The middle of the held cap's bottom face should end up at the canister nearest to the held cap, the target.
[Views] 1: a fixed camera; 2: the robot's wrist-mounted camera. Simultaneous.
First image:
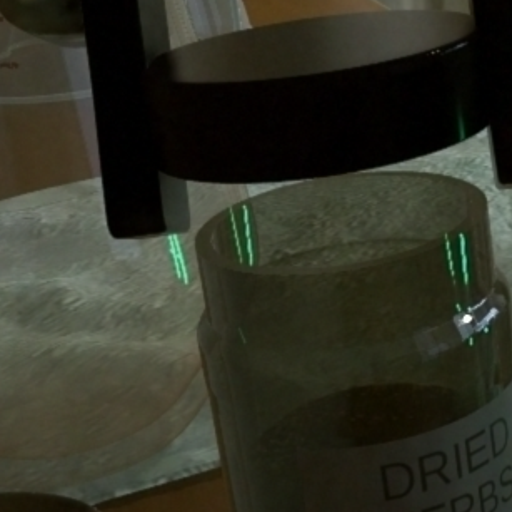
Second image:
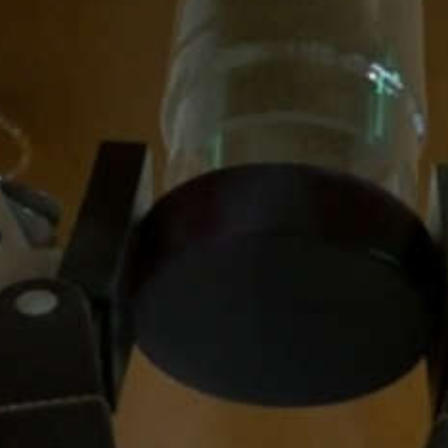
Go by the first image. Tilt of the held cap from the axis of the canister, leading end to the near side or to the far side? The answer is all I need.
near side
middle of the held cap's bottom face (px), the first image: (325, 135)
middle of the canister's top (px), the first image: (341, 218)
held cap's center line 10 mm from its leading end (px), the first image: (314, 58)
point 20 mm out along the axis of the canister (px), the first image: (320, 70)
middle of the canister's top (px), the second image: (291, 195)
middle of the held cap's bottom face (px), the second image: (285, 261)
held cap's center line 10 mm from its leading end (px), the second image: (282, 317)
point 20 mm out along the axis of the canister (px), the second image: (286, 307)
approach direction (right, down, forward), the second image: [-0.01, -0.80, 0.59]
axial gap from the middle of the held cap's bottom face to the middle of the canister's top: 11.7 mm
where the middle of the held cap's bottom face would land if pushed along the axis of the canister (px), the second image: (288, 198)
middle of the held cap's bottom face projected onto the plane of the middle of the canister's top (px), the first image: (338, 220)
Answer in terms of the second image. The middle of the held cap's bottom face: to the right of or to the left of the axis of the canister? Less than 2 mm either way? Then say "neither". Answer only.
neither
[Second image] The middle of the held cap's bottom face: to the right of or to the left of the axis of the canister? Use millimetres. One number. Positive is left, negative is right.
+0.4
